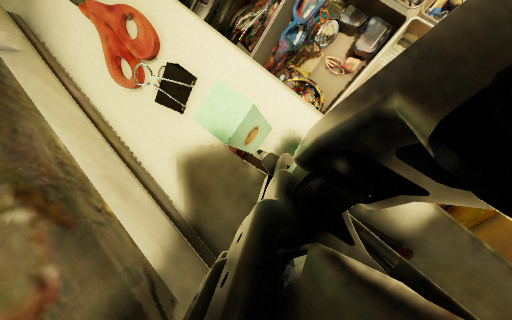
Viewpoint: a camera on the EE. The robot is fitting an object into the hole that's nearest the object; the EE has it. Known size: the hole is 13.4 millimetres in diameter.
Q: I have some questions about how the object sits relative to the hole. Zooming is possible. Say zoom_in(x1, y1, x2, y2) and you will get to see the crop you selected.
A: zoom_in(190, 90, 290, 190)
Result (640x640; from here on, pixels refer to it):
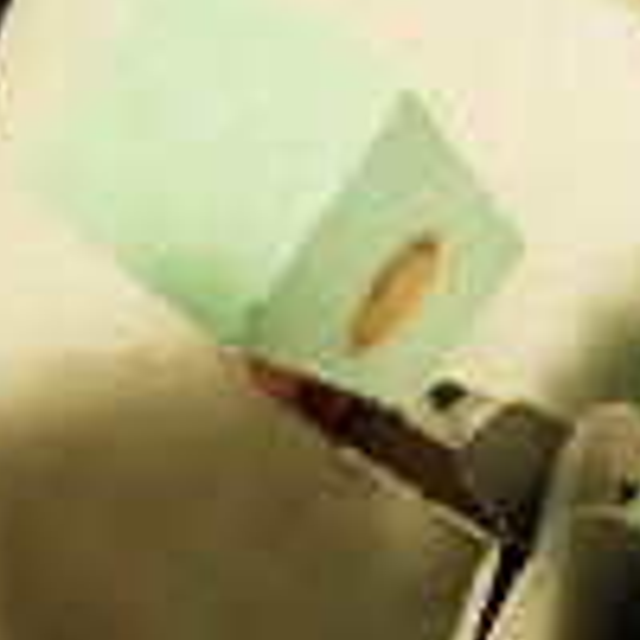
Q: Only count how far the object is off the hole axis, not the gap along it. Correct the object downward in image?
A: No
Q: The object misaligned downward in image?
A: Yes
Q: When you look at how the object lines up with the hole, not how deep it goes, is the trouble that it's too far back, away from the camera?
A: No
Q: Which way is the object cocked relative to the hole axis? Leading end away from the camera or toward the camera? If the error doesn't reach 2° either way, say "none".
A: Away
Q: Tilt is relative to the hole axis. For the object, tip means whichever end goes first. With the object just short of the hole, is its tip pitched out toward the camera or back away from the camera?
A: Back away from the camera
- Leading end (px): (436, 387)
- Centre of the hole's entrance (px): (395, 293)
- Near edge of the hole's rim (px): (377, 278)
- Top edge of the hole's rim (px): (432, 239)
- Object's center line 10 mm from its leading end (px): (508, 450)
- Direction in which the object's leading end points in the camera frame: [-0.68, -0.61, 0.40]
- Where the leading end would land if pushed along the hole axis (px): (352, 327)
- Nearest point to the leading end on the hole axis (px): (477, 351)
